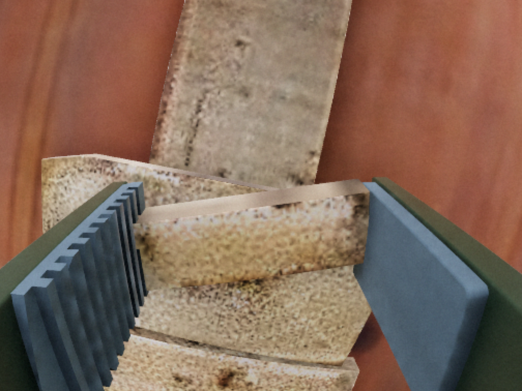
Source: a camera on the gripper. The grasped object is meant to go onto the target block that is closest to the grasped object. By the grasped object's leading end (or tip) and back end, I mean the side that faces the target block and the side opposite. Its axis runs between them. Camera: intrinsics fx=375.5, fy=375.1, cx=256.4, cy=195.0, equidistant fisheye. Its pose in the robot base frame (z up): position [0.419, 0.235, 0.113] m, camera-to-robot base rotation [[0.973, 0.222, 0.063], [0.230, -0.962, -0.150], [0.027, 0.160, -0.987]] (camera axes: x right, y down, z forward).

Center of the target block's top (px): (208, 266)
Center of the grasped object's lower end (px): (250, 227)
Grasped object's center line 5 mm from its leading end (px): (251, 237)
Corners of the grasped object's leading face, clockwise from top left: (136, 208), (357, 178), (359, 243), (153, 270)
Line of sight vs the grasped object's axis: 25.6°
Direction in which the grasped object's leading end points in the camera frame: [-0.03, -0.35, 0.93]

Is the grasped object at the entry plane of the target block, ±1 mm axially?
No
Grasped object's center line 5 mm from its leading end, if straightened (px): (251, 233)
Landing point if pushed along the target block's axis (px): (250, 214)

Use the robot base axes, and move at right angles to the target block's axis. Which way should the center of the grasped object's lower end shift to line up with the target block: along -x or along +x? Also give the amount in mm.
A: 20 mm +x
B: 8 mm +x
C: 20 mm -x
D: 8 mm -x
D

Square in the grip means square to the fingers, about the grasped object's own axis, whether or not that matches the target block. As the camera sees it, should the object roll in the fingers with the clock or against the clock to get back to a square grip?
with the clock

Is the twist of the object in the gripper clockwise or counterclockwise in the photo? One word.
counterclockwise

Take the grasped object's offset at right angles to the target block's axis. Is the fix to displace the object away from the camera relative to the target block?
Yes

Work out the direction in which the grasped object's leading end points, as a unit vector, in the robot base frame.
[-0.05, 0.19, -0.98]

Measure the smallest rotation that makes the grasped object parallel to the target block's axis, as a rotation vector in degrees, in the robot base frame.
[-11, -3, 0]

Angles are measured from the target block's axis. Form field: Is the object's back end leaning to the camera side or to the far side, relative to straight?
The back end leans 11.3° to the far side.

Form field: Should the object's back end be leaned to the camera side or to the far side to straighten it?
The back end should be leaned 11.3° to the camera side.

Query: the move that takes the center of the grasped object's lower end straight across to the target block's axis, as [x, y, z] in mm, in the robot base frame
[-7.6, -16.5, 0.0]
